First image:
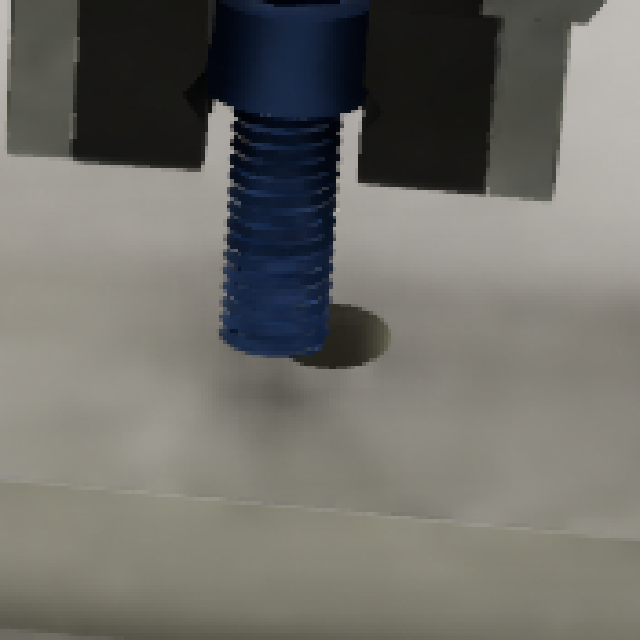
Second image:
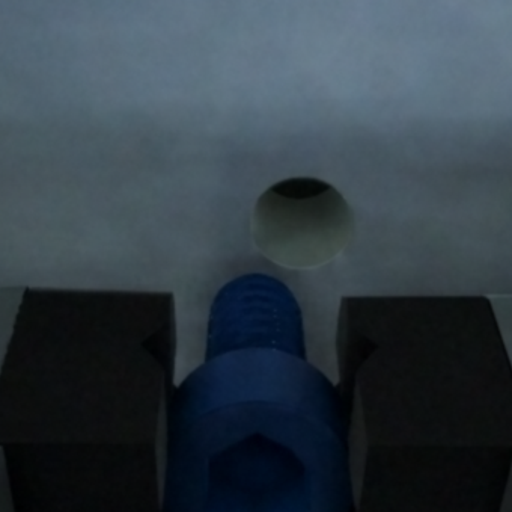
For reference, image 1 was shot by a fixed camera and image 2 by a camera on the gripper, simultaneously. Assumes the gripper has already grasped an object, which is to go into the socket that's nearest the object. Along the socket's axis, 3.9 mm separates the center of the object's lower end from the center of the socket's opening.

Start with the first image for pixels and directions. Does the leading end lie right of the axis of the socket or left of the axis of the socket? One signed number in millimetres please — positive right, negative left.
-4.3
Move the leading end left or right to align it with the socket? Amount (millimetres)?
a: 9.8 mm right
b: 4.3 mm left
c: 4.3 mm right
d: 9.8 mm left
c
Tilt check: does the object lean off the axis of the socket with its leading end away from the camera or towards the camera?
towards
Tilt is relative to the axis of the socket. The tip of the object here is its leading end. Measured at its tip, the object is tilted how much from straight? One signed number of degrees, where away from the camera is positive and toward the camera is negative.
-11°
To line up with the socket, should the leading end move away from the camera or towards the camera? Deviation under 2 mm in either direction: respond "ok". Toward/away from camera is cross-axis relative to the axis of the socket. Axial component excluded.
away
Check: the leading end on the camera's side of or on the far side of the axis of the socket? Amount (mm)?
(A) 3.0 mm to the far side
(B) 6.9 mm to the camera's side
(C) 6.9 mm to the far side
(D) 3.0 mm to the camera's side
B
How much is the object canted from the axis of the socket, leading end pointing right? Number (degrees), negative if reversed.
-2
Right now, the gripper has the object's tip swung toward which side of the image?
Left
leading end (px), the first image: (273, 339)
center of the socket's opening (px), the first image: (330, 334)
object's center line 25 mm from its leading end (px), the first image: (293, 24)
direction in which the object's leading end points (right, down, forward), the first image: [-0.03, 0.91, 0.42]
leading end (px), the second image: (255, 317)
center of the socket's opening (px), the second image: (301, 225)
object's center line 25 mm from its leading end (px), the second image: (256, 465)
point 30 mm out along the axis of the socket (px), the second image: (309, 456)
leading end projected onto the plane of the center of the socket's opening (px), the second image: (256, 293)
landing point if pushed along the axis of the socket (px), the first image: (272, 383)
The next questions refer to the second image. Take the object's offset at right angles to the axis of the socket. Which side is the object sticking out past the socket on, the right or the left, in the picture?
left
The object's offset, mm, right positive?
-4.0 mm
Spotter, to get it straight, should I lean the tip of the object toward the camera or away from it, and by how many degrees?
Toward the camera, 11°
